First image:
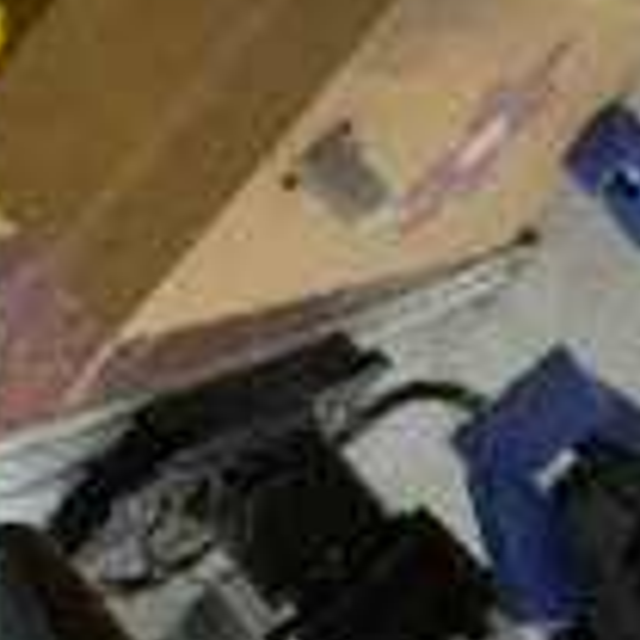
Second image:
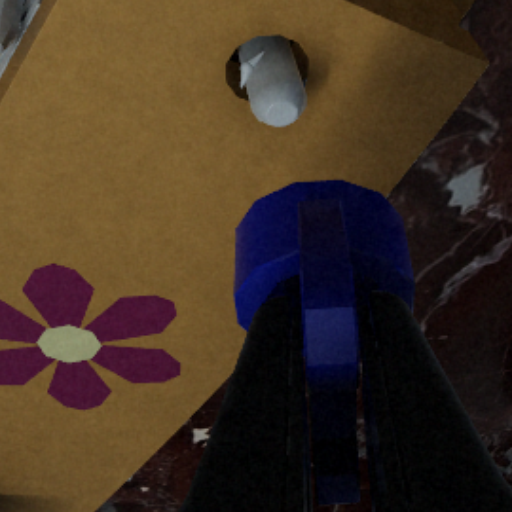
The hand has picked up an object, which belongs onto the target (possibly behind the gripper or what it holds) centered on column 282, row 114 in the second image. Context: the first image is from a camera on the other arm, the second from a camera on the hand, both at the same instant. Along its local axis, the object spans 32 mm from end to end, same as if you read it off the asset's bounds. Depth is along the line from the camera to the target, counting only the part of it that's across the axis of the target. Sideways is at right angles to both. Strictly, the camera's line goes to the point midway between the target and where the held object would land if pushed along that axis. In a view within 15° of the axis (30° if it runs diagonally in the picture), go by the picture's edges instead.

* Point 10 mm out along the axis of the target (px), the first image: (420, 266)
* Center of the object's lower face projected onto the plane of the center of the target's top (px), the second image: (278, 95)
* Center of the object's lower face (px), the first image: (502, 389)
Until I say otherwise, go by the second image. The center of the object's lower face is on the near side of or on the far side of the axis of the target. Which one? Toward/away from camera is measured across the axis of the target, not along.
Near side
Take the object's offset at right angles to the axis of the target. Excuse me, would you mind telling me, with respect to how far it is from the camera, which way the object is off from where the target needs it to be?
Too near the camera
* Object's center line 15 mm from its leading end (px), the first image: (563, 472)
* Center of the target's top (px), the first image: (376, 218)
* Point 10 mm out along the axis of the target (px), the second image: (293, 153)
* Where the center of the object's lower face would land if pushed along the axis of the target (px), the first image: (358, 232)
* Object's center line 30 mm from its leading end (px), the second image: (334, 429)
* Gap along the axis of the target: 32.1 mm
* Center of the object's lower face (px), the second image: (320, 236)
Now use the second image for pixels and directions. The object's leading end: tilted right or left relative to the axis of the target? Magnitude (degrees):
Right, 8°
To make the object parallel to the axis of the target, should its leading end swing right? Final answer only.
No
